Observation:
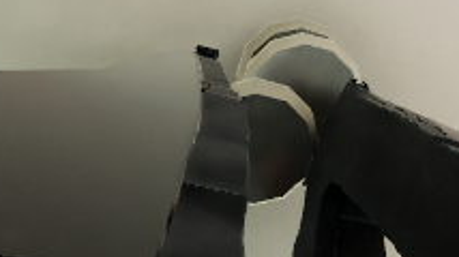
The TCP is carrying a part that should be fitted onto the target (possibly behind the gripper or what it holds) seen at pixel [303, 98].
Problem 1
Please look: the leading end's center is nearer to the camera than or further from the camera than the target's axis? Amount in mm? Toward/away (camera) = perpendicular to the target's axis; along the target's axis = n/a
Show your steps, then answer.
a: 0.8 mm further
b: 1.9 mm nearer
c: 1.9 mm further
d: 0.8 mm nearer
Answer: Leading end at [252, 137], target at [303, 98]
Gap along the axis ≈ 2.4 mm
Pushed straight on, it lands at [251, 132]
Its miss has a component of 14.2 px further from the camera
Scale that way ≈ 7.4 px/mm
Offset = 14.2 / 7.4 = 1.9 mm
Final answer: c
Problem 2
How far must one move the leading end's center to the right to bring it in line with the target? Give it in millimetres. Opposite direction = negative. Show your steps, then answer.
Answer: Leading end at [252, 137], target at [303, 98]
Gap along the axis ≈ 2.4 mm
Pushed straight on, it lands at [251, 132]
Its miss has a component of 60.2 px to the left
Scale that way ≈ 7.68 px/mm
Offset = 60.2 / 7.68 = 7.8 mm
Final answer: 7.8
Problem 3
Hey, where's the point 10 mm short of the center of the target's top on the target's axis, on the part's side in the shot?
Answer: [314, 117]
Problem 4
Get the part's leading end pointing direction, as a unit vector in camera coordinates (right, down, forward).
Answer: [-0.04, -0.33, 0.94]
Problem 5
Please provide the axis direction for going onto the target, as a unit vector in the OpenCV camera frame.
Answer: [-0.04, -0.26, 0.96]
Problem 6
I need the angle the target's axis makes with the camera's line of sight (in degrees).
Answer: 15 deg
